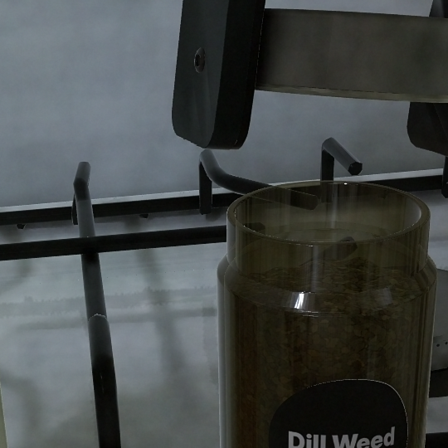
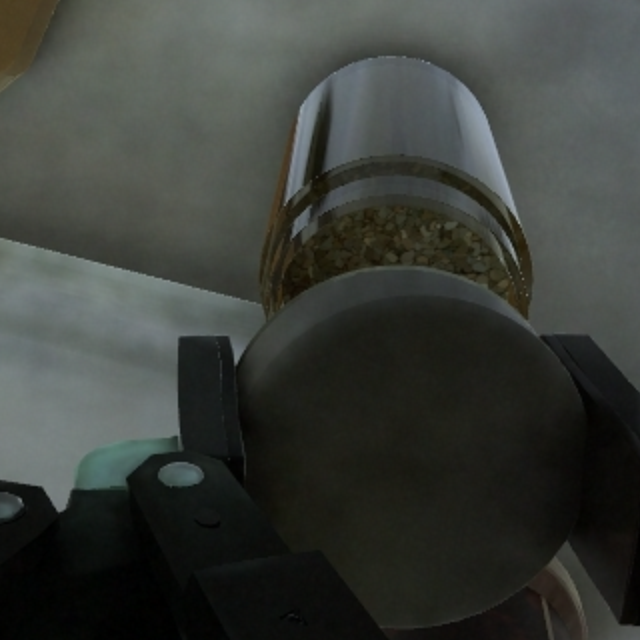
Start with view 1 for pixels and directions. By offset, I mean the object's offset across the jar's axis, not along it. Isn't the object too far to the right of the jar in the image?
Yes
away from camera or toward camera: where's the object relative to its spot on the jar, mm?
toward camera, 4.6 mm
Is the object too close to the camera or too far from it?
Too close
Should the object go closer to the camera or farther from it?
Farther
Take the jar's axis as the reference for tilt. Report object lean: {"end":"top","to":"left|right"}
{"end":"top","to":"right"}
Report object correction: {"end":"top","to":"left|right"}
{"end":"top","to":"left"}
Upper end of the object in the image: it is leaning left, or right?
right
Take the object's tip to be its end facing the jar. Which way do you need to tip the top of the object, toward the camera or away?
toward
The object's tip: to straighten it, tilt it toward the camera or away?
Away, by 11°.
